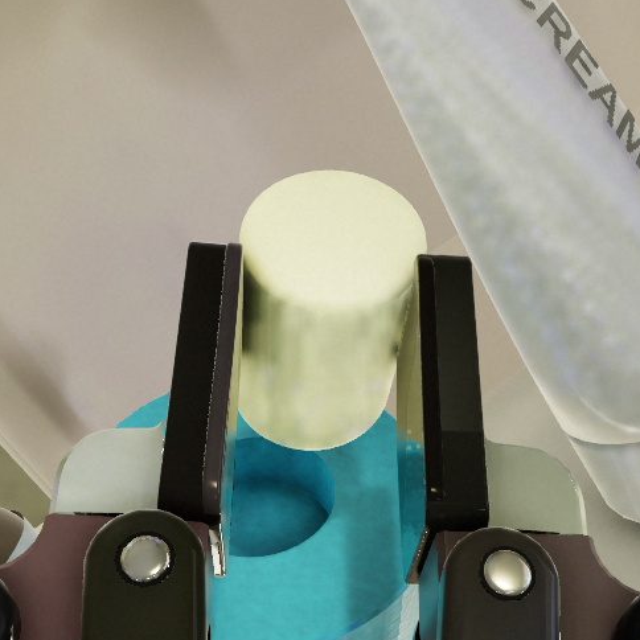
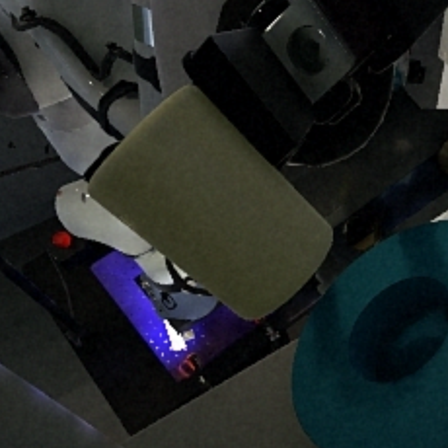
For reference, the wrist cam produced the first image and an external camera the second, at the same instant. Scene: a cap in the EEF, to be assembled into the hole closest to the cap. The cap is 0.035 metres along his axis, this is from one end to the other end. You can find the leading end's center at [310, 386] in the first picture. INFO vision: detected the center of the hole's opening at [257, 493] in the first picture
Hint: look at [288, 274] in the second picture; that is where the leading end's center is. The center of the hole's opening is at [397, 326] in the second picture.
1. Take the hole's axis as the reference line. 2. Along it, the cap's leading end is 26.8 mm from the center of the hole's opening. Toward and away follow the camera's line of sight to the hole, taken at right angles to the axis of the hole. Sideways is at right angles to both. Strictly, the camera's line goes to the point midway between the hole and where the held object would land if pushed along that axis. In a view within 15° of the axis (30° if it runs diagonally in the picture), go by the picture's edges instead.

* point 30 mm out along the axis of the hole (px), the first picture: [250, 366]
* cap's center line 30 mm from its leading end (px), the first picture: [325, 258]
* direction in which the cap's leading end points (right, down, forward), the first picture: [-0.11, 0.58, 0.81]
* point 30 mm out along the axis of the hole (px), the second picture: [315, 242]
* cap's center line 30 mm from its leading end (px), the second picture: [165, 153]
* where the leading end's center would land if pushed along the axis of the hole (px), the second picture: [363, 341]
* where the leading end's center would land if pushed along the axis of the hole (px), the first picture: [310, 497]
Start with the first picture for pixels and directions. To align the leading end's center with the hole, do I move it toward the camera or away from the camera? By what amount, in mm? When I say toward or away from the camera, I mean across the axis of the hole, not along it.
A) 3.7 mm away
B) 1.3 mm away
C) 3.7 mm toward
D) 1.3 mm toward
B
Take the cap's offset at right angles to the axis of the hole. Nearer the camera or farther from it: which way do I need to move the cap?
Farther from it.
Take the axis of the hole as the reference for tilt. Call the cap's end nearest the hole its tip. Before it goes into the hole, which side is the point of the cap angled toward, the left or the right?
It's angled toward the left.
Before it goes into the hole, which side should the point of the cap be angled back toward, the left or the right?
It should be angled back toward the right.
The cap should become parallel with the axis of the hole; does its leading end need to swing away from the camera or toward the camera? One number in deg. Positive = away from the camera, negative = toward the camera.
-12
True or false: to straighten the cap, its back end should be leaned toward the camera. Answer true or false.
false
